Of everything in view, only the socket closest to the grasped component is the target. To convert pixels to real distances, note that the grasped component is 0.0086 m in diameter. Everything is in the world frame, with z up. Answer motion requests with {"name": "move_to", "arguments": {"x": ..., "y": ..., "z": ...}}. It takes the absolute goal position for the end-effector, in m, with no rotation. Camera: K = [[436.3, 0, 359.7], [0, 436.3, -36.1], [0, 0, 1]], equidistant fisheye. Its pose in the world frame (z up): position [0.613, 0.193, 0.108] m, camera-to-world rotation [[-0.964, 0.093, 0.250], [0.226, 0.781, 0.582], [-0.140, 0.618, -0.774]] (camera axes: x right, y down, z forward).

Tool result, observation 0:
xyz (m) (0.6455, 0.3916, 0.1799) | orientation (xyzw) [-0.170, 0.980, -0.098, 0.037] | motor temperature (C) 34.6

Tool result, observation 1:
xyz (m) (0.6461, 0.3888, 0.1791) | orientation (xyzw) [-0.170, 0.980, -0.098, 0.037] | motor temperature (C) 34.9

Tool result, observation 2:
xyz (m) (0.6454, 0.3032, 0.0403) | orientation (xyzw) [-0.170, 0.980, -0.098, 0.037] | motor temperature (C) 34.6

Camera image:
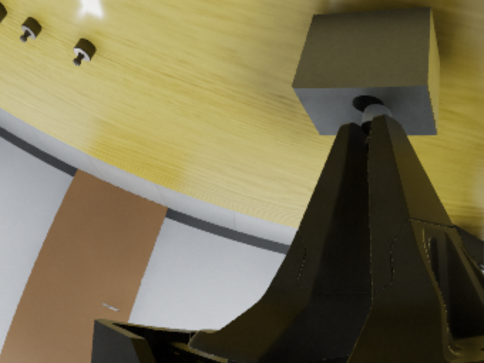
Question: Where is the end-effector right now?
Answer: (0.6454, 0.3032, 0.0403)
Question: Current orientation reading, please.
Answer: [-0.170, 0.980, -0.098, 0.037]
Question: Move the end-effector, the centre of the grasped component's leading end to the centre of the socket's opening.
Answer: {"name": "move_to", "arguments": {"x": 0.6485, "y": 0.3016, "z": 0.0384}}
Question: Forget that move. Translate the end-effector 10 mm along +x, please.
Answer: {"name": "move_to", "arguments": {"x": 0.6554, "y": 0.3032, "z": 0.0403}}
